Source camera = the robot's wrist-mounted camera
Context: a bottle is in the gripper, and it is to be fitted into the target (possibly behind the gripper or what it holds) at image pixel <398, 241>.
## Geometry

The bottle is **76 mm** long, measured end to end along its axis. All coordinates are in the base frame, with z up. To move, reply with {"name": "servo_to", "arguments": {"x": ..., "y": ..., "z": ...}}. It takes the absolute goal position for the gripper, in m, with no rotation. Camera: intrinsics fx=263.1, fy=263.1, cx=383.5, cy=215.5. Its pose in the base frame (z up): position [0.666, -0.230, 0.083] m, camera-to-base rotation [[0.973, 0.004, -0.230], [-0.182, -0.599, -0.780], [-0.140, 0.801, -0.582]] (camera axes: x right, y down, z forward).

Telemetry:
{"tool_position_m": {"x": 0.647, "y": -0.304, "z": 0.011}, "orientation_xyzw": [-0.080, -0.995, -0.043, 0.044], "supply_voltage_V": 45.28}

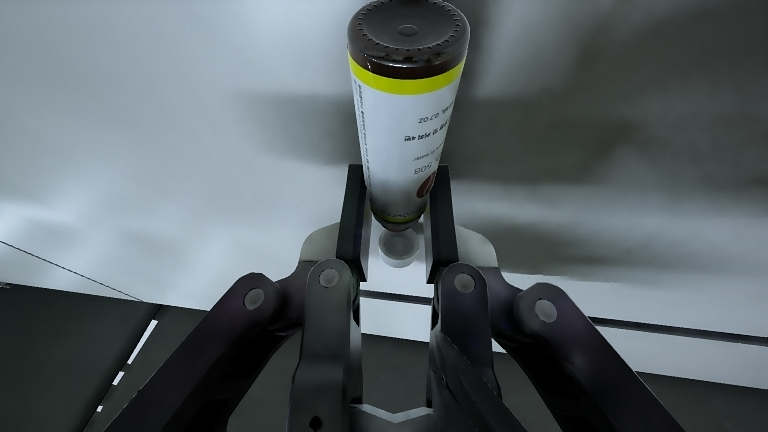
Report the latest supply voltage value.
45.28 V
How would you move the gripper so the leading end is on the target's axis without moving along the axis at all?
{"name": "servo_to", "arguments": {"x": 0.649, "y": -0.304, "z": 0.009}}
